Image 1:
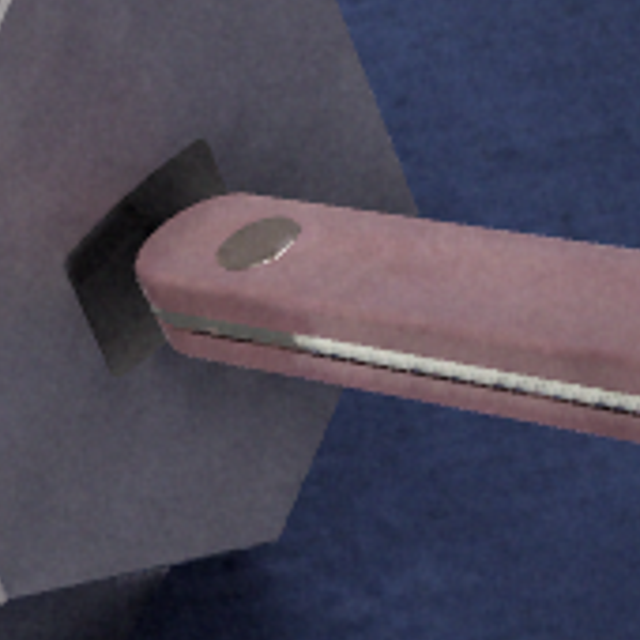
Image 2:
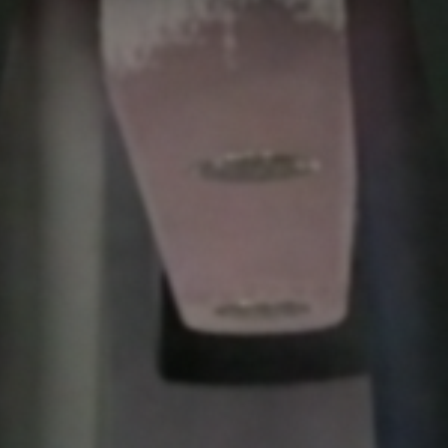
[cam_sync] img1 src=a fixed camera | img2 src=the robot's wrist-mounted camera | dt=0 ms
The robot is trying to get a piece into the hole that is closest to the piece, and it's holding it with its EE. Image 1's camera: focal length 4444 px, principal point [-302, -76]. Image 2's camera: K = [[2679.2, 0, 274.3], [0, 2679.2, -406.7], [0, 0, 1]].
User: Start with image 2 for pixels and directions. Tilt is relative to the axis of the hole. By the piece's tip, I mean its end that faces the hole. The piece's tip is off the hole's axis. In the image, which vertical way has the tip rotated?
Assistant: Up

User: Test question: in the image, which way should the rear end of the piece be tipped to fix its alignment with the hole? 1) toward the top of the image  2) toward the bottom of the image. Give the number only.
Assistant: 1

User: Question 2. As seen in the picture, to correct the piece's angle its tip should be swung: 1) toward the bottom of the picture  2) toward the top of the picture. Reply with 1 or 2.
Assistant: 1

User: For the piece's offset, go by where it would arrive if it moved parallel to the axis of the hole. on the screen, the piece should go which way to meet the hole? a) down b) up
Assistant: a

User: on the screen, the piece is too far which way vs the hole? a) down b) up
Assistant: b

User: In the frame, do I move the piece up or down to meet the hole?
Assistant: down
